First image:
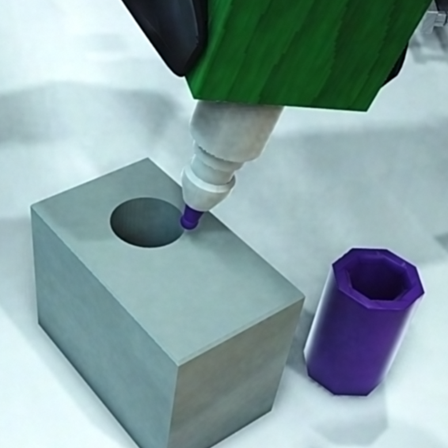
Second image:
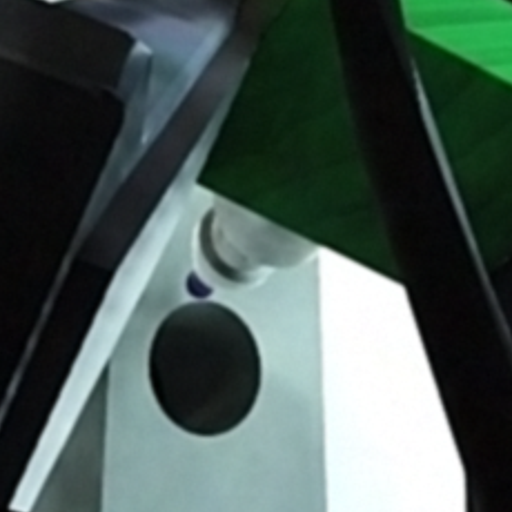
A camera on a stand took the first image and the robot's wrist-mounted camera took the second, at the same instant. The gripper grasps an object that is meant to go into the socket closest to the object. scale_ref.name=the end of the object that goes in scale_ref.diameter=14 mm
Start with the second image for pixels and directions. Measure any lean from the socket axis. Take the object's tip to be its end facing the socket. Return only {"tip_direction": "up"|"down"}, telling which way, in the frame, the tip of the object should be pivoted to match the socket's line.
{"tip_direction": "up"}

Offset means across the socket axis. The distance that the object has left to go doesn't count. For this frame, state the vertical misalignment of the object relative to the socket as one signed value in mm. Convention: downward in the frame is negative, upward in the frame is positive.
+8.9 mm

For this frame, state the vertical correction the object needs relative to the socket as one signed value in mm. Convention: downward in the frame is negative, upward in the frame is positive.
-8.9 mm

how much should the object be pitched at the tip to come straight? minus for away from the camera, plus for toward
+3.8°
